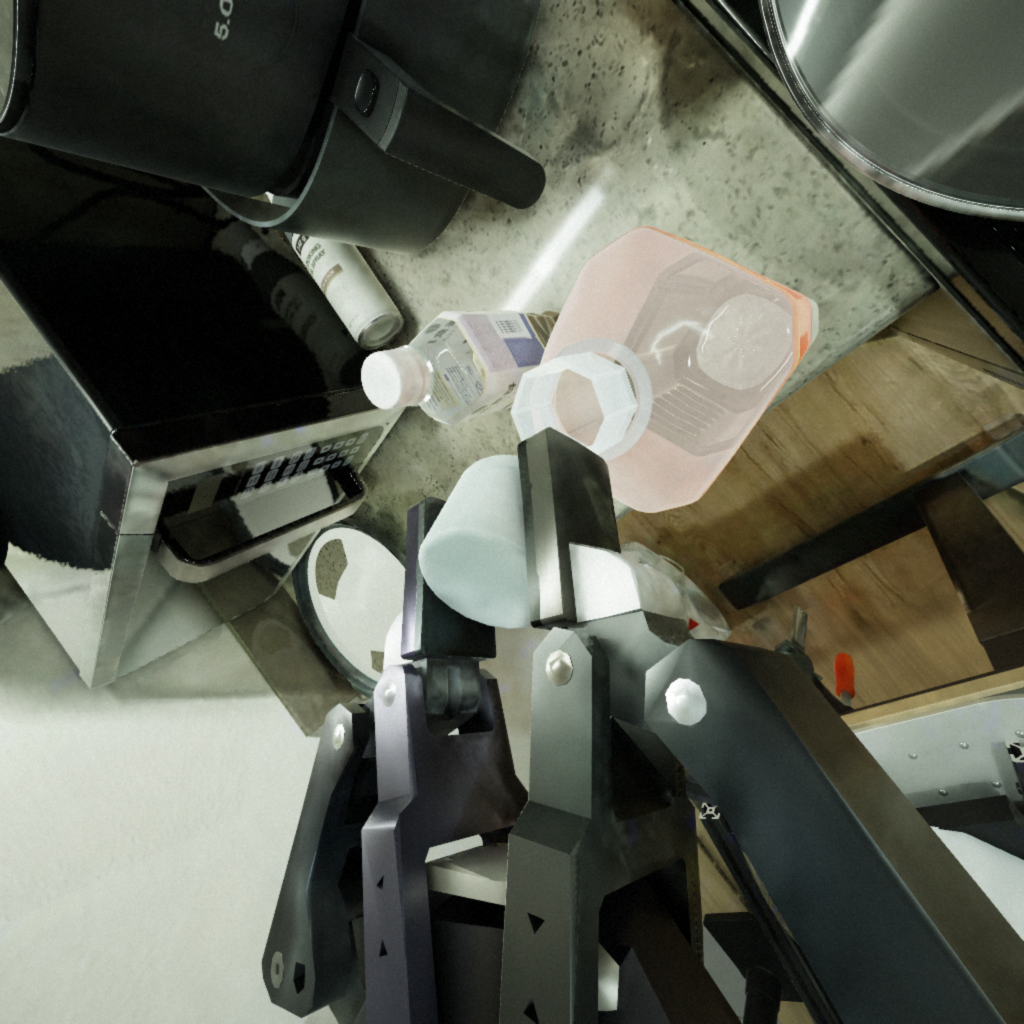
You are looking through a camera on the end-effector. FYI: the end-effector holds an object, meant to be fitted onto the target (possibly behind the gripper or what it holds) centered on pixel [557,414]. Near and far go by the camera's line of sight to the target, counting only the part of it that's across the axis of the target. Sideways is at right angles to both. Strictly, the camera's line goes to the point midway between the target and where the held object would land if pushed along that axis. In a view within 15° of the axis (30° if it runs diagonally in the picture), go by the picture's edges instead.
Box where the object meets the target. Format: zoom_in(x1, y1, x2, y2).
zoom_in(340, 270, 800, 730)
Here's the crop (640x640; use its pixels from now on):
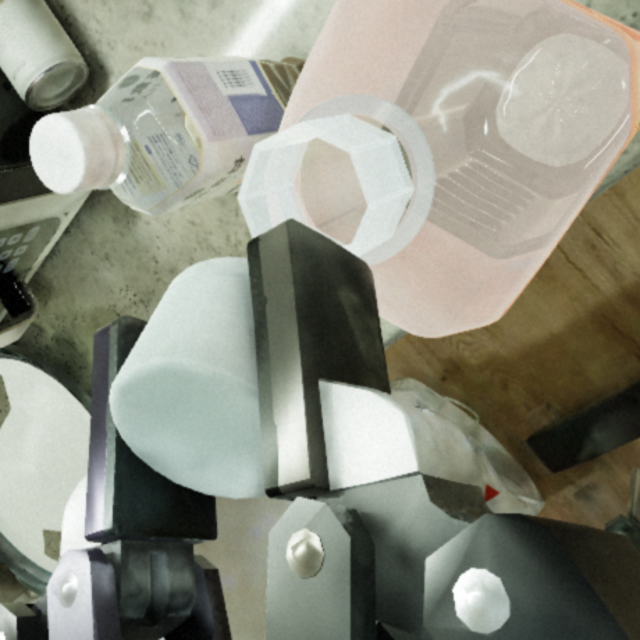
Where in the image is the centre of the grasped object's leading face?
[249, 334]
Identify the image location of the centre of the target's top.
[302, 201]
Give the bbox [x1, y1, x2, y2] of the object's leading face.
[163, 256, 342, 399]
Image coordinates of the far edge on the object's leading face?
[186, 362]
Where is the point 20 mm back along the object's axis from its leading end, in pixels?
[210, 421]
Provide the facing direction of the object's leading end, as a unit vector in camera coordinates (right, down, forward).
[0.30, -0.65, 0.70]
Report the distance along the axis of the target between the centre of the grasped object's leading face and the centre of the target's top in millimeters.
14.7 mm
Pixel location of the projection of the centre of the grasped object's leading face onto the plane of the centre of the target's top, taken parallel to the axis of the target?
[289, 308]
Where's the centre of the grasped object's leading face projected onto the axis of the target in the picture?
[260, 217]
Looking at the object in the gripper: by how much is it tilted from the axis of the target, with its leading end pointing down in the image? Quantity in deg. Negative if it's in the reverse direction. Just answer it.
-23
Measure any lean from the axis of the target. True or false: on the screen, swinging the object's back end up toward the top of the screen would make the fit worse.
False
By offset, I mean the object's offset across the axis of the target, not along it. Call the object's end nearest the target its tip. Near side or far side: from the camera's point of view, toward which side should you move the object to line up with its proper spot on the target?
Near side
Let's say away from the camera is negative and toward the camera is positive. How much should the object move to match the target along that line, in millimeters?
+12.5 mm
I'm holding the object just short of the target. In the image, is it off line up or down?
down
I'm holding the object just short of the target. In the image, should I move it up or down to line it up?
up
